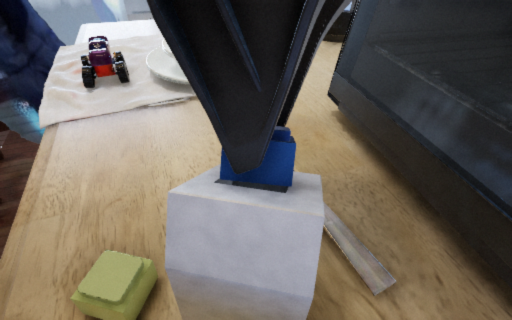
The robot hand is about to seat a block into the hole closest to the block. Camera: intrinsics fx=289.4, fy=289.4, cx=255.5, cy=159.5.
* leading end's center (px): [257, 175]
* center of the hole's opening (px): [256, 179]
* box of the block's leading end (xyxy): [219, 165, 291, 187]
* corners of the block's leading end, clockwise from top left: [231, 165], [289, 171], [291, 187], [219, 179]
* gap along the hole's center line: 0.23 cm
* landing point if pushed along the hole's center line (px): [257, 179]
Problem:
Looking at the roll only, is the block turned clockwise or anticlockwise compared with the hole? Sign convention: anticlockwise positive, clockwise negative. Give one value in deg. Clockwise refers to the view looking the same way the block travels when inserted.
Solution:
7
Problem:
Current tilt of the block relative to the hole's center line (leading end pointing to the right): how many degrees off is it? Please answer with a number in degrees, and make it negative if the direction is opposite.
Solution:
0
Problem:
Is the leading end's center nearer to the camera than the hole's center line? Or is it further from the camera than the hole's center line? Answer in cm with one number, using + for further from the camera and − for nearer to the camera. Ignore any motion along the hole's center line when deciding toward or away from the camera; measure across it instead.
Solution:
0.03
